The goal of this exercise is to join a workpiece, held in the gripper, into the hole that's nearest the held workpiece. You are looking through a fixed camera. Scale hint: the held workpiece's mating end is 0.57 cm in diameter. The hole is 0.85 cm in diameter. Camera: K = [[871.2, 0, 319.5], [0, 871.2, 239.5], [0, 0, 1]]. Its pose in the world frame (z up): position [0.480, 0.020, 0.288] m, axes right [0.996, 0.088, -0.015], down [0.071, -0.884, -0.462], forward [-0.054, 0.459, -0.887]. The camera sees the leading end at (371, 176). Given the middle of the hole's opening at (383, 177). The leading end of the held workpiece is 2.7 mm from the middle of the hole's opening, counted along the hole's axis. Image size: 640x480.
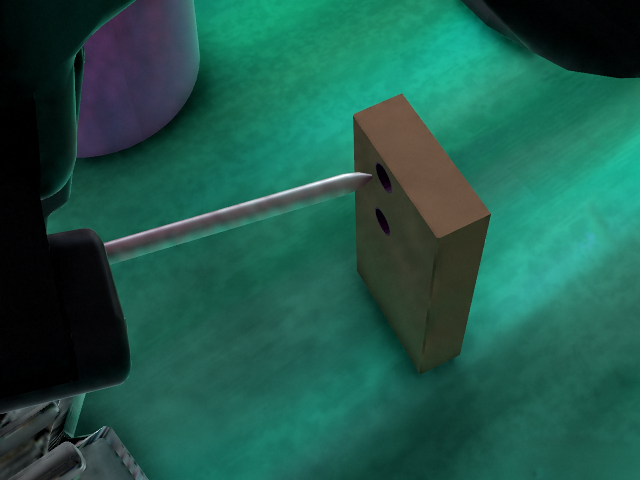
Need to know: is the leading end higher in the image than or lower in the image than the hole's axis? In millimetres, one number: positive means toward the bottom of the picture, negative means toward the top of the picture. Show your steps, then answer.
Leading end at (371, 176), hole at (383, 177)
Gap along the axis ≈ 2.7 mm
Pushed straight in, it lands at (380, 172)
Its miss has a component of 6.3 px toward the top of the picture
Scale that way ≈ 3.6 px/mm
Offset = 6.3 / 3.6 = 1.8 mm
Answer: -1.8

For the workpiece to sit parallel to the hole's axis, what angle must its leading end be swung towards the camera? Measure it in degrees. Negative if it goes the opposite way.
+4

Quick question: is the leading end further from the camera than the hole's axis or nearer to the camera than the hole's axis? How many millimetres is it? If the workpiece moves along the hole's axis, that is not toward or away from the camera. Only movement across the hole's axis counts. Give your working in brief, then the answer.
Leading end at (371, 176), hole at (383, 177)
Gap along the axis ≈ 2.7 mm
Pushed straight in, it lands at (380, 172)
Its miss has a component of 1.0 px further from the camera
Scale that way ≈ 1.05 px/mm
Offset = 1.0 / 1.05 = 1.0 mm
Answer: further, 1.0 mm

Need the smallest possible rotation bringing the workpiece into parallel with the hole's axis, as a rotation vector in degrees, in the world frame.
[4, -6, 5]

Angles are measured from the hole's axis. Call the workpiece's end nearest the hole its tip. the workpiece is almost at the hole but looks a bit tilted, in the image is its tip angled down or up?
its tip is angled down.

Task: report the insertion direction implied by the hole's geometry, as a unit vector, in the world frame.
[0.85, 0.53, 0.00]
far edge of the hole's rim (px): (379, 179)
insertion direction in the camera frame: [0.89, -0.41, 0.20]
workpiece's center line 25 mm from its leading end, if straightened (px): (290, 212)
